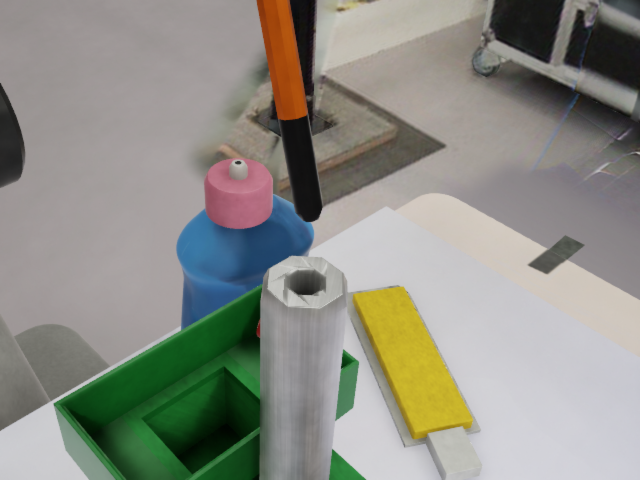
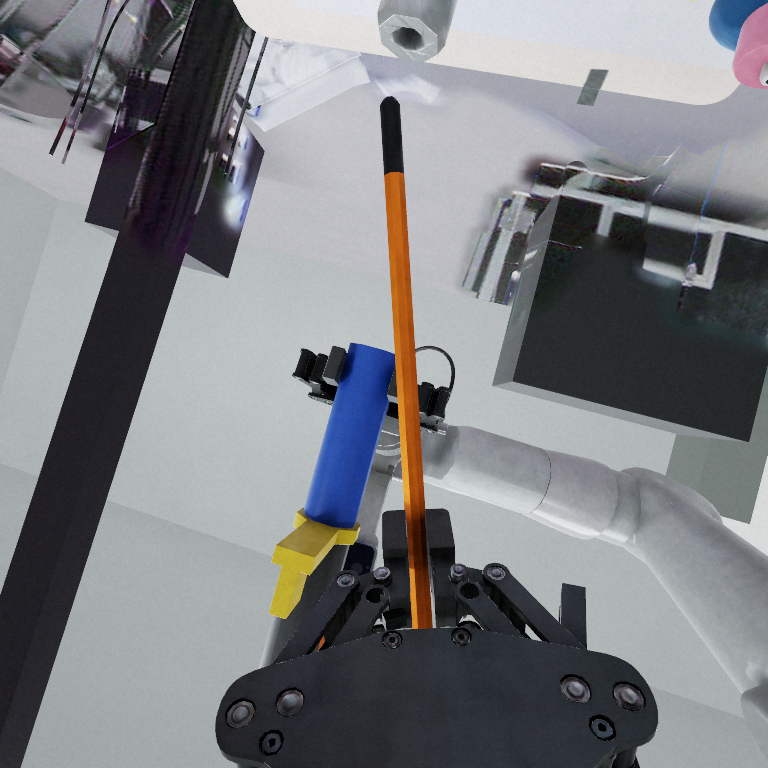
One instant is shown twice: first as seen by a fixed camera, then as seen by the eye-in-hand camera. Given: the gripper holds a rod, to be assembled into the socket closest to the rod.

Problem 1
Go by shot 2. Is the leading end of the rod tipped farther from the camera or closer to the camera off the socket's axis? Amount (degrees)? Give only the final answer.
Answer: farther, 4°

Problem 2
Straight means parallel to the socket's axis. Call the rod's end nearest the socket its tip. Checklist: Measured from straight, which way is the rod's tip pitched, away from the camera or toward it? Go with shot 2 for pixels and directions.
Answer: The tip is pitched 4° away from the camera.

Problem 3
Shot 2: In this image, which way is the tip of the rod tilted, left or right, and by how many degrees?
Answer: Left, 19 degrees

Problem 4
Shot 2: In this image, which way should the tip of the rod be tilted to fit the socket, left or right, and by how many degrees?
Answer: Right, 19 degrees
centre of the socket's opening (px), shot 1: (305, 280)
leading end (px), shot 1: (311, 219)
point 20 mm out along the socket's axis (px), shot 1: (308, 223)
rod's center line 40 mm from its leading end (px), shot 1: (284, 65)
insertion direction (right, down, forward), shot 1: [-0.05, 0.77, 0.63]
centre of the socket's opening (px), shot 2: (408, 40)
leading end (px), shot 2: (389, 99)
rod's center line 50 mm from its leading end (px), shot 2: (398, 239)
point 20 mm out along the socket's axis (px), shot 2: (393, 94)
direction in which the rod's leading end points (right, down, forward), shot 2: [-0.06, -1.00, 0.04]
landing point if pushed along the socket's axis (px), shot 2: (406, 39)
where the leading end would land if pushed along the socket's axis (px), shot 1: (307, 282)

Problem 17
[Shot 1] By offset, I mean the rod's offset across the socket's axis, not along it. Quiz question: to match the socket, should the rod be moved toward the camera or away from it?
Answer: Away from it

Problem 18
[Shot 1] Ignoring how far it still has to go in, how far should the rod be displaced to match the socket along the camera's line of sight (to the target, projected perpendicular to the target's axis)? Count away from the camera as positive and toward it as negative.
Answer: +0.7 mm
